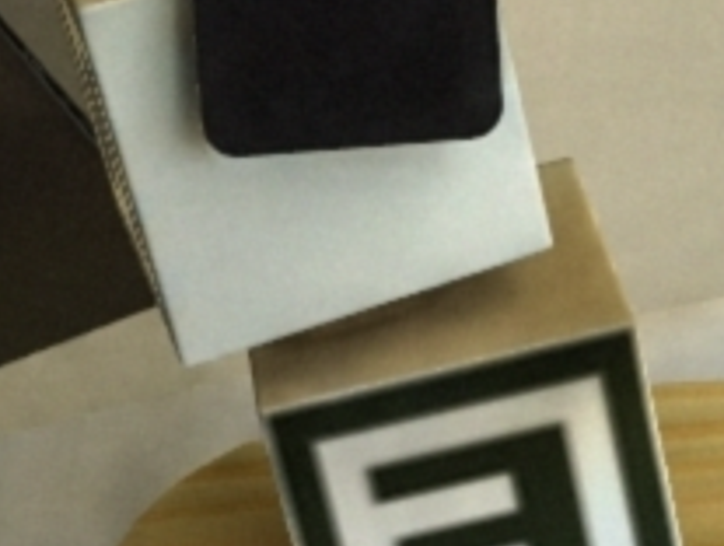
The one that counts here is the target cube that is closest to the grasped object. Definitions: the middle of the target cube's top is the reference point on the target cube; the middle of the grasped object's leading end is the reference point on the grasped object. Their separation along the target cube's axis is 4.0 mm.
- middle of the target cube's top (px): [422, 275]
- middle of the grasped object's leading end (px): [327, 230]
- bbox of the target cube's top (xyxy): [229, 150, 637, 414]
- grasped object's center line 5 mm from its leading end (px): [313, 175]
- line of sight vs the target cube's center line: 62°
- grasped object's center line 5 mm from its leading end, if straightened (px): [313, 175]
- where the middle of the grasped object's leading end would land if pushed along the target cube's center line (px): [338, 272]
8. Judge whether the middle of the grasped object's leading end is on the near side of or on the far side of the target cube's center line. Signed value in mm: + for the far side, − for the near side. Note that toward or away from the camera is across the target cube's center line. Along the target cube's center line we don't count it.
+3.8
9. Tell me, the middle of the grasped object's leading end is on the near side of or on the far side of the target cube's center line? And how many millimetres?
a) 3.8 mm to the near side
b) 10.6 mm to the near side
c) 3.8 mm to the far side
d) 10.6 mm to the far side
c
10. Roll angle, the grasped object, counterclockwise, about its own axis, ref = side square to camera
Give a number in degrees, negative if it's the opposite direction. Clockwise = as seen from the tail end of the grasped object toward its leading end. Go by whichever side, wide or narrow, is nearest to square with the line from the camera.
+6
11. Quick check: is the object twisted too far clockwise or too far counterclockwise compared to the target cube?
counterclockwise
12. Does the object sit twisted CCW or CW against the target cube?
It sits twisted 8° CCW.
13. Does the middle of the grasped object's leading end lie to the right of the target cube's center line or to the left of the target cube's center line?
left
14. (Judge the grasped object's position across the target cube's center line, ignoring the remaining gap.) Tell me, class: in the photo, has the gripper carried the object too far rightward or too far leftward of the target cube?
It has carried it too far leftward.
